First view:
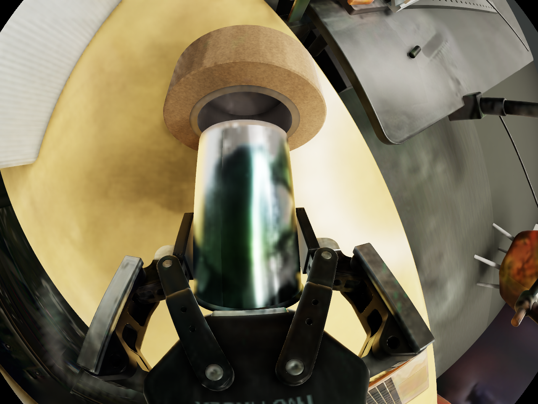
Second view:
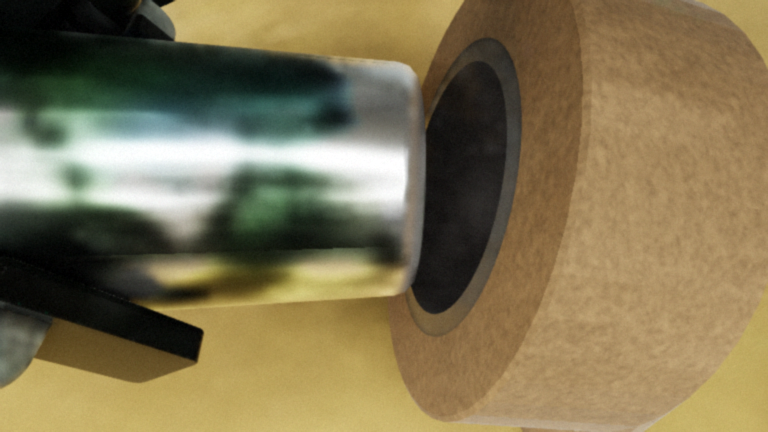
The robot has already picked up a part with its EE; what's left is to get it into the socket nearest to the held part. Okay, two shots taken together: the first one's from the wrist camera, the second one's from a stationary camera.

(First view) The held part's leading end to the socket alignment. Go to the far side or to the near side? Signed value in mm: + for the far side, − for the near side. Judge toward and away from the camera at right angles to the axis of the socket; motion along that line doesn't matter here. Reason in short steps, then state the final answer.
The first view: leading end at (243, 133), socket at (244, 124)
The second view: leading end at (414, 181), socket at (444, 188)
Let g be the gap along the axis, d the offset away from the first view's camera, and s the offset to the right in the first view
s ≈ -0.4 mm
In the first view it looks 5.9 mm out along the axis: 0.81 g + 0.58 d = 5.9
In the second view it looks -0.4 mm across the axis (down is positive): 0.68 d + 0.74 s = -0.4
Solving: g = 7.4 mm, d = -0.2 mm
Answer: +0.2
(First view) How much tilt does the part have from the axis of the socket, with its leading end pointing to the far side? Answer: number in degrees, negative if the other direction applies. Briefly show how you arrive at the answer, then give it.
If it were straight, the part would be seen about 57° from end-on
It's seen about 71° from end-on
Its tail end leans 71 - 57 = 14° to the far side, so its leading end points to the near side
Answer: -14
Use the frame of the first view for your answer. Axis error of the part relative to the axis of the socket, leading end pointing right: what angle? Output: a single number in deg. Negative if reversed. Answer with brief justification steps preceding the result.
Leading end at (243, 133)
50 mm back along its center line: (244, 219)
If it were straight, that would be at (244, 218)
The difference has a component of 0.7 px right
At about 1.86 px/mm, that's 0.7 / 1.86 = 0.4 mm
Its tail end leans asin(0.4 / 50) = 0° that way
Answer: 0
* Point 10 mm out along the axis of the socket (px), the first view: (244, 137)
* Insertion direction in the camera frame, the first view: [-0.04, -0.96, 0.26]
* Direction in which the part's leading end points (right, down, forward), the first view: [-0.02, -1.00, 0.03]
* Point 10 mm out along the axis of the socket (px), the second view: (403, 180)
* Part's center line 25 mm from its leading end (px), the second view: (304, 179)
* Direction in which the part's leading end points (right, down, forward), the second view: [1.00, 0.01, 0.03]
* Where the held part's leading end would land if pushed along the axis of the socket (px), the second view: (444, 186)
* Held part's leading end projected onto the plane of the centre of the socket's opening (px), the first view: (243, 124)
